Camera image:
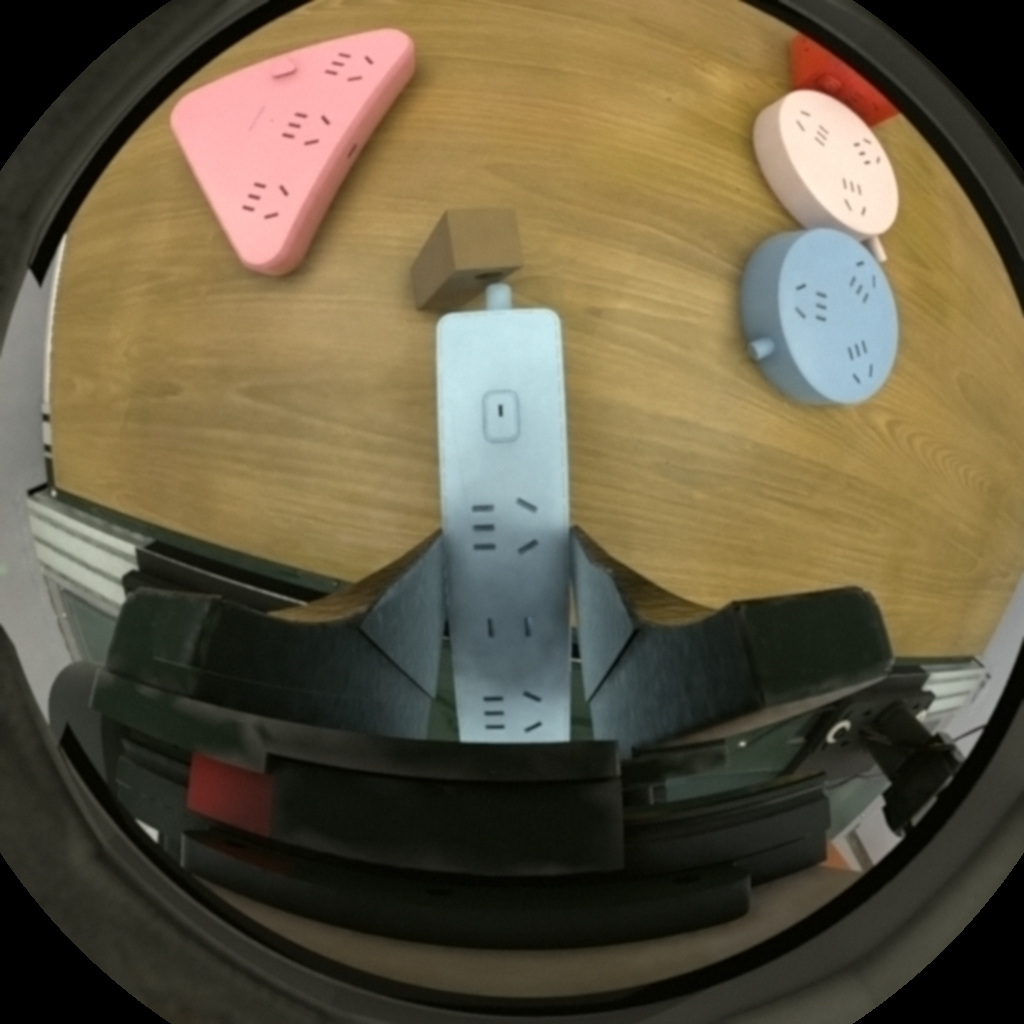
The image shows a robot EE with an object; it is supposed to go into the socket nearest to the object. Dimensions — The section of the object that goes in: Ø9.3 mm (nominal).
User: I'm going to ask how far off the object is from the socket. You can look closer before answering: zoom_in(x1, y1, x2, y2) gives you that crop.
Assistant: zoom_in(430, 270, 550, 390)
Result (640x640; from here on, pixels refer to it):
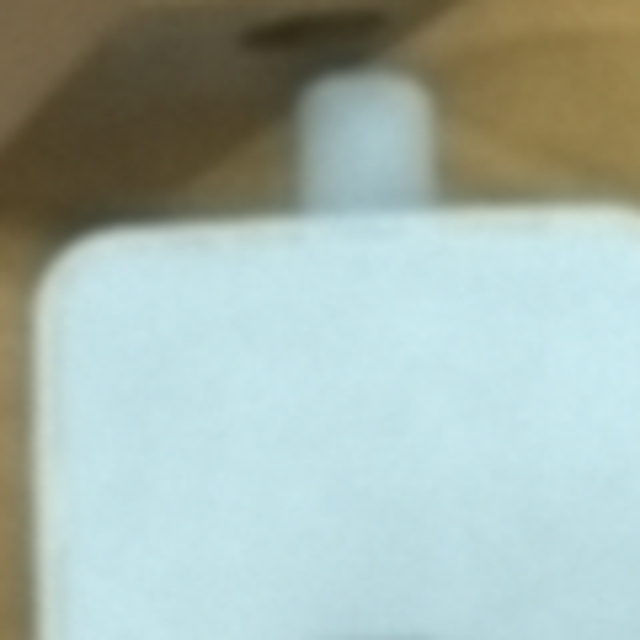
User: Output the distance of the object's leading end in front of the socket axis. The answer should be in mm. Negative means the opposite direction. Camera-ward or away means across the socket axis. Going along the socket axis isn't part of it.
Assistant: -9.0
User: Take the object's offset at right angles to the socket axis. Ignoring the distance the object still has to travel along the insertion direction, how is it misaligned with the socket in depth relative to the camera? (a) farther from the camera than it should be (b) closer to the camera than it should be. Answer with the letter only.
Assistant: a
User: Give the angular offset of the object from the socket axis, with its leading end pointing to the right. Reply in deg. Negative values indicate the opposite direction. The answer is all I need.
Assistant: 6
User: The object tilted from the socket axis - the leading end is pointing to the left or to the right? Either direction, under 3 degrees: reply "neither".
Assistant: right
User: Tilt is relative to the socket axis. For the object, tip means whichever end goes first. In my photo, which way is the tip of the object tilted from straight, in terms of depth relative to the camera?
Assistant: Away from the camera
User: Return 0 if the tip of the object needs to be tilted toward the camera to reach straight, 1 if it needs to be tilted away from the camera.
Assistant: 0
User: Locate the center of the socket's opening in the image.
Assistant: (312, 29)
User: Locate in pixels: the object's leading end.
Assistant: (363, 96)
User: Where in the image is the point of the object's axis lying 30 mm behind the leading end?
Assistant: (376, 489)
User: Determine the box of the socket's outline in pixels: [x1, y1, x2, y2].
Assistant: [234, 8, 390, 49]
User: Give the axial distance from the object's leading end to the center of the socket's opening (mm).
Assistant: 3.6 mm
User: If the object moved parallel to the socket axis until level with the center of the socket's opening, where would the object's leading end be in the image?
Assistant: (355, 49)
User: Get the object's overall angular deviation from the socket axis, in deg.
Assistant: 16 degrees
